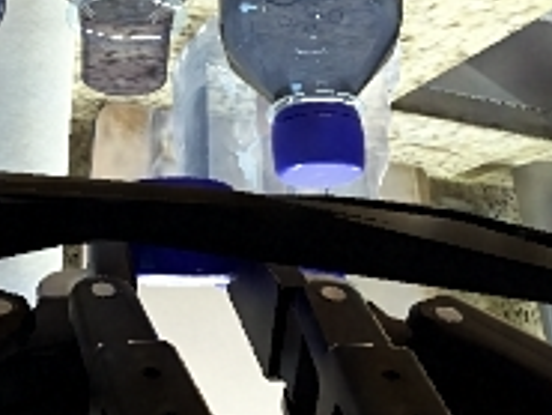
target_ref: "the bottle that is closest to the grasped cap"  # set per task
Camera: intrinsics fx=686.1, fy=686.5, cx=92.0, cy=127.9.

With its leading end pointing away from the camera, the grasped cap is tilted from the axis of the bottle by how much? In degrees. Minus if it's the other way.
-6
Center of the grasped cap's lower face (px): (174, 189)
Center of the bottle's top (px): (124, 78)
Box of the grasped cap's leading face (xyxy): [115, 176, 235, 200]
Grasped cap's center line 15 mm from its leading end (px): (175, 251)
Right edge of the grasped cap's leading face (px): (235, 189)
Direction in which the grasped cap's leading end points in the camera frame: [0.02, -0.96, 0.29]
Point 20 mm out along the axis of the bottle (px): (122, 149)
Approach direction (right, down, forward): [0.04, -0.92, 0.38]

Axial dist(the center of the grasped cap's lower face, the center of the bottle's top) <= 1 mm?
No
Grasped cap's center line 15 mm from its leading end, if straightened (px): (174, 250)
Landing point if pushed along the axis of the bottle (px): (174, 74)
